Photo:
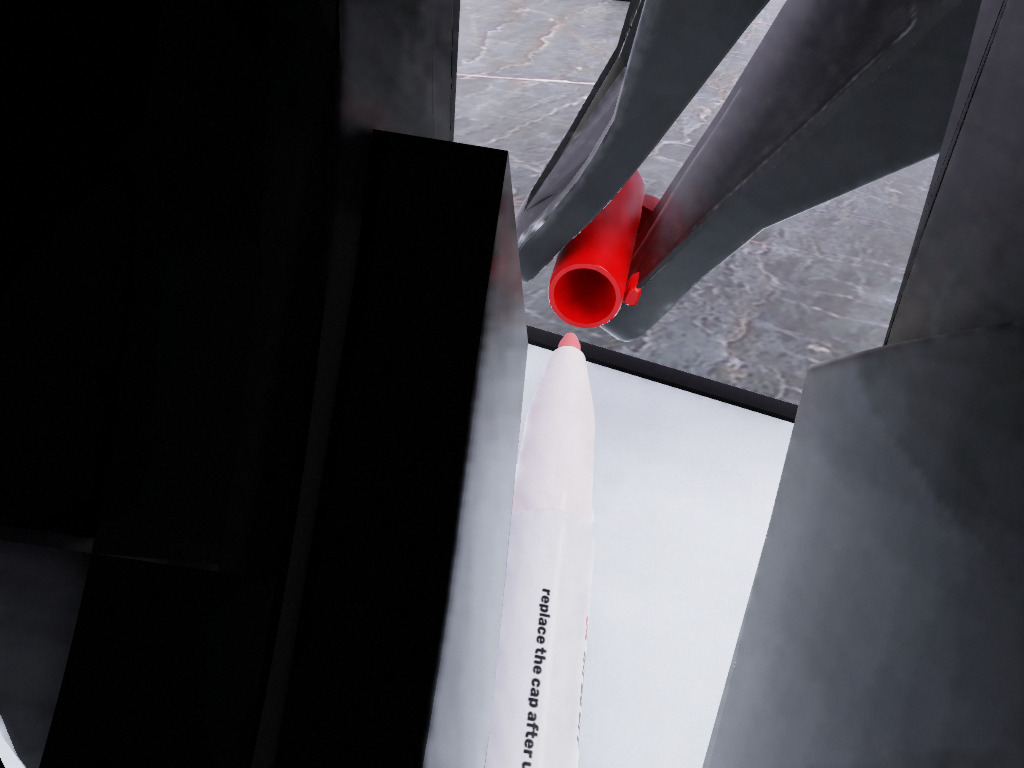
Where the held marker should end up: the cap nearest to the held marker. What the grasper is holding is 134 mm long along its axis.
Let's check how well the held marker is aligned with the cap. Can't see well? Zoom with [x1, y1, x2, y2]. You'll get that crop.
[440, 240, 740, 540]
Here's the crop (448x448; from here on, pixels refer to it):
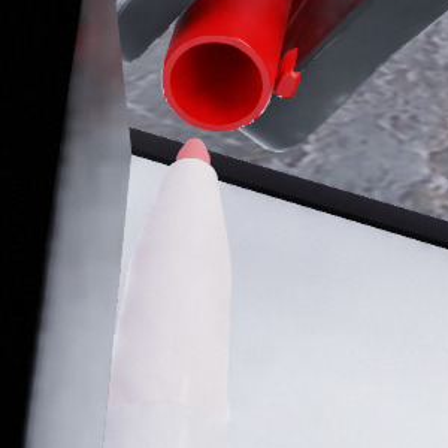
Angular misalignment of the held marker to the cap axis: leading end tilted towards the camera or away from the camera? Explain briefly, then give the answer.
Leading end at (195, 143)
20 mm back along its center line: (176, 314)
If it were straight, that would be at (160, 275)
The difference has a component of 36.8 px away from the camera
At about 10.57 px/mm, that's 36.8 / 10.57 = 3.5 mm
Its back end leans asin(3.5 / 20) = 10° that way, so its leading end points towards the camera
Answer: towards
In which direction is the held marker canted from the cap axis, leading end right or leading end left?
left
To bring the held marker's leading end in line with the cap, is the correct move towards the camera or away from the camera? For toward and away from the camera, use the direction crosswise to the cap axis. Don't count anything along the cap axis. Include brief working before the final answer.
Leading end at (195, 143), cap at (216, 84)
Gap along the axis ≈ 14.2 mm
Pushed straight in, it lands at (215, 67)
Its miss has a component of 16.1 px towards the camera
Scale that way ≈ 9.44 px/mm
Offset = 16.1 / 9.44 = 1.7 mm
Answer: away
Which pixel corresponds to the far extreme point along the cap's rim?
(205, 123)
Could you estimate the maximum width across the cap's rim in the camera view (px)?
94 px
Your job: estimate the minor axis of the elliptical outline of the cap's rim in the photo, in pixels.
82 px
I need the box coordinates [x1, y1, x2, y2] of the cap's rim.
[169, 41, 262, 125]
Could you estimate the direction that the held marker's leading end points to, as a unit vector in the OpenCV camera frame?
[0.12, -0.69, 0.72]
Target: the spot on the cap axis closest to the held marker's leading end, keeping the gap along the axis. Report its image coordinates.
(196, 160)
